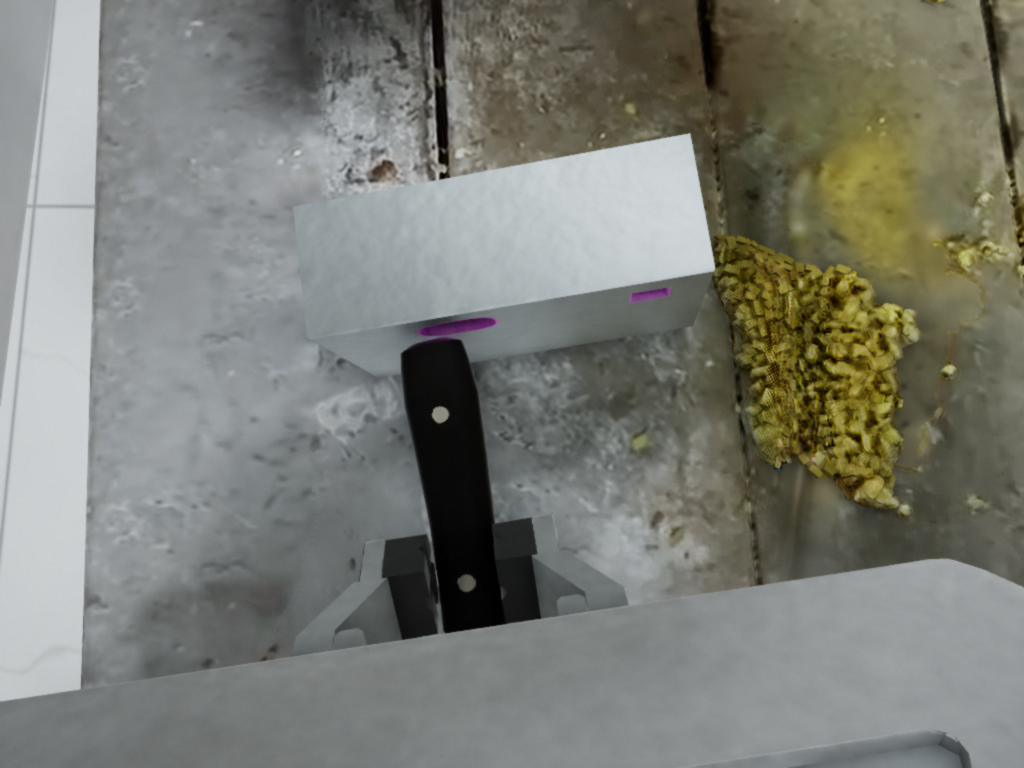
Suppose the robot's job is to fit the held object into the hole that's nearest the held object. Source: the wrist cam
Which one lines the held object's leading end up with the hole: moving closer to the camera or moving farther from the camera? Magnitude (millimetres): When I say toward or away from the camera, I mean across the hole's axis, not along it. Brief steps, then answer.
Leading end at (433, 340), hole at (457, 327)
Gap along the axis ≈ 2.5 mm
Pushed straight in, it lands at (432, 330)
Its miss has a component of 0.3 px farther from the camera
Scale that way ≈ 0.92 px/mm
Offset = 0.3 / 0.92 = 0.3 mm
=> 0.3 mm closer
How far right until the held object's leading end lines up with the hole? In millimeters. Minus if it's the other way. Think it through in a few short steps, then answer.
Leading end at (433, 340), hole at (457, 327)
Gap along the axis ≈ 2.5 mm
Pushed straight in, it lands at (432, 330)
Its miss has a component of 25.8 px left
Scale that way ≈ 4.01 px/mm
Offset = 25.8 / 4.01 = 6.4 mm
=> 6.4
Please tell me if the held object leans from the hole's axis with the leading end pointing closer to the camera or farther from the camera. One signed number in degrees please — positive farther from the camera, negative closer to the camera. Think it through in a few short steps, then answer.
If it were straight, the held object would be seen about 77° from end-on
It's seen about 78° from end-on
Its rear end leans 78 - 77 = 1° farther from the camera, so its leading end points closer to the camera
=> -1
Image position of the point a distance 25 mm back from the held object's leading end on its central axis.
(447, 439)
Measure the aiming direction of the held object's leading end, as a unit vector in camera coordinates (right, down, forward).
[-0.15, -0.98, 0.14]
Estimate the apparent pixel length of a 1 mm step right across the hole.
4.0
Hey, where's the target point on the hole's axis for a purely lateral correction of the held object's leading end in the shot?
(459, 337)
